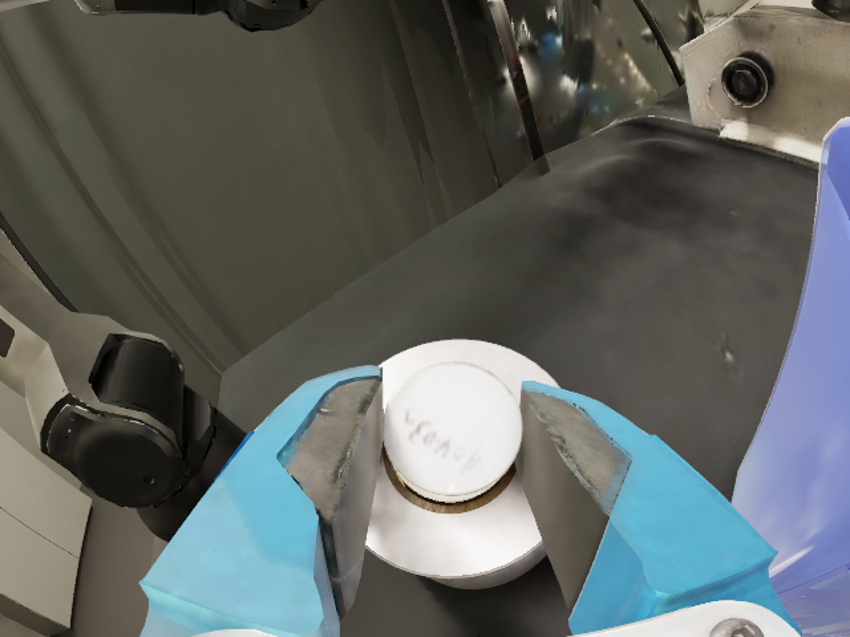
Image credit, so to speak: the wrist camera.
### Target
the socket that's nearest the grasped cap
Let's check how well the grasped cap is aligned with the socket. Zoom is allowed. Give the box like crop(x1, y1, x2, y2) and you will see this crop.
crop(320, 320, 560, 560)
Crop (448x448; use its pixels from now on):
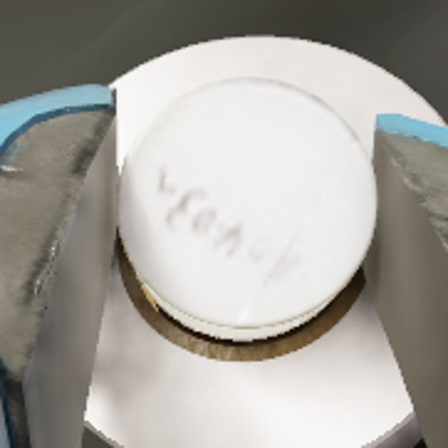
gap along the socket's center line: 4.9 mm
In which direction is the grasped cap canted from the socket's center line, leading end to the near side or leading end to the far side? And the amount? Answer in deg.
far side, 12°
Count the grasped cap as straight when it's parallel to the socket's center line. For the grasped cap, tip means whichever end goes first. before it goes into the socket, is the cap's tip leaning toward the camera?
no
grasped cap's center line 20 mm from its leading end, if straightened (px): (232, 178)
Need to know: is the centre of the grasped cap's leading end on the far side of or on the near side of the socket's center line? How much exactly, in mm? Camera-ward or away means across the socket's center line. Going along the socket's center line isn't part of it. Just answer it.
far side, 0.1 mm
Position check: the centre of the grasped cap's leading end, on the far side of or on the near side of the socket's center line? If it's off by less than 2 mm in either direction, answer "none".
none
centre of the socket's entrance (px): (244, 235)
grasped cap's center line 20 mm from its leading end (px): (246, 201)
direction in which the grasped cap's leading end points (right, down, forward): [0.04, 0.46, 0.88]
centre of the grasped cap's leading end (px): (243, 224)
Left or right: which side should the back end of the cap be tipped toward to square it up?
Left
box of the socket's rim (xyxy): [132, 134, 359, 346]
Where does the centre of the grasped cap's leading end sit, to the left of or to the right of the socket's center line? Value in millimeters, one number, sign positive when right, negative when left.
0.3
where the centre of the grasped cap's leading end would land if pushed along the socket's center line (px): (245, 234)
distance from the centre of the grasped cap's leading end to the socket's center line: 0.3 mm
